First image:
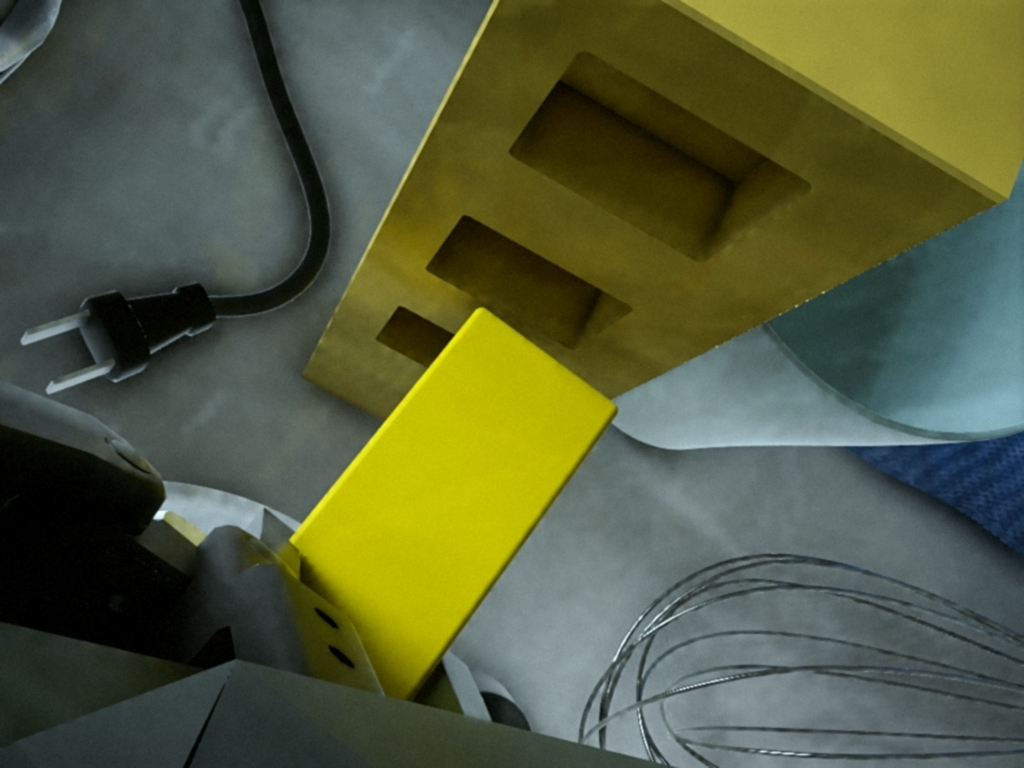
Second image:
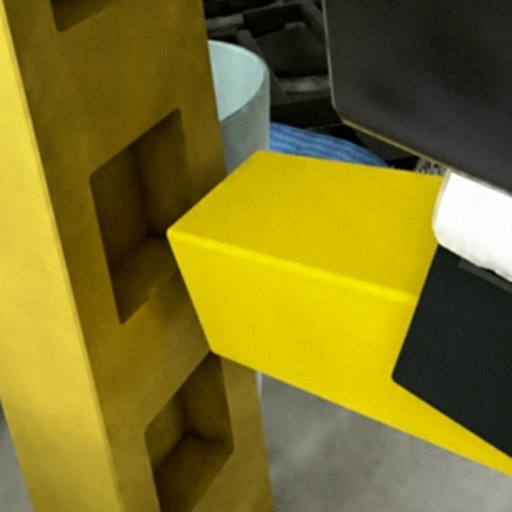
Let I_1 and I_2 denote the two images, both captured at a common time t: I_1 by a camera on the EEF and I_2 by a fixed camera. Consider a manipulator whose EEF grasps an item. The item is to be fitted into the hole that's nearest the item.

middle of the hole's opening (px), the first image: [523, 288]
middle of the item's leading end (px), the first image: [533, 384]
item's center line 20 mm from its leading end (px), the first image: [461, 478]
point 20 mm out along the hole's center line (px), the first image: [467, 400]
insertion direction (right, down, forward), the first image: [0.42, -0.86, 0.28]
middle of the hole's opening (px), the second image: [150, 213]
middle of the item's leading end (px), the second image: [233, 249]
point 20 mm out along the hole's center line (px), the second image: [255, 232]
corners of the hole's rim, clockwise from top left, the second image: [87, 175], [179, 105], [202, 244], [120, 327]
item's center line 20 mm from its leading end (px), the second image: [329, 276]
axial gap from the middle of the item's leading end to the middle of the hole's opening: 9.5 mm
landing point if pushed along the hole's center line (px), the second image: [188, 240]
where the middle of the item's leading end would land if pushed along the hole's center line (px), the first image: [556, 335]
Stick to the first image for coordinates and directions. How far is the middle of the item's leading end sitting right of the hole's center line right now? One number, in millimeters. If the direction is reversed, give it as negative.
8.1
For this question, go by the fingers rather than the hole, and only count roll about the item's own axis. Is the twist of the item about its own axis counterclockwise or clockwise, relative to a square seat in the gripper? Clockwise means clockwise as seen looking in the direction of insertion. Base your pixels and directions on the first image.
counterclockwise
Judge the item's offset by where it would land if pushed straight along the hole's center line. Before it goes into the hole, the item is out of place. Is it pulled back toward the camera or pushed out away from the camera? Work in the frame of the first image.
Pushed out
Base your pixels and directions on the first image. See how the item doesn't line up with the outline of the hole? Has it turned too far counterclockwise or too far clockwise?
counterclockwise
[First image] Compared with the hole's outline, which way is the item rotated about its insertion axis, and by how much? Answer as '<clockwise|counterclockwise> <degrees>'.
counterclockwise 8
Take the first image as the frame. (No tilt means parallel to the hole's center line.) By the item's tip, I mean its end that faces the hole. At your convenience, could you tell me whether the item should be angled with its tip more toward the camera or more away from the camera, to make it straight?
Toward
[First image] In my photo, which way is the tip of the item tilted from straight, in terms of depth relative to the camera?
Away from the camera
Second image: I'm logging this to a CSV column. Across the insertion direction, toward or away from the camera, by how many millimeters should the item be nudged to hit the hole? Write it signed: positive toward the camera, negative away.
14.7
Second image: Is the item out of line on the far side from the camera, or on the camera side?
On the far side from the camera, 14.7 mm.
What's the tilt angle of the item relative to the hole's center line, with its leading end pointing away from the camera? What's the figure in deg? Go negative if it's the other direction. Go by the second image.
12
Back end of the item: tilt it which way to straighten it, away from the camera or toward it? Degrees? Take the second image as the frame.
Away from the camera, 12°
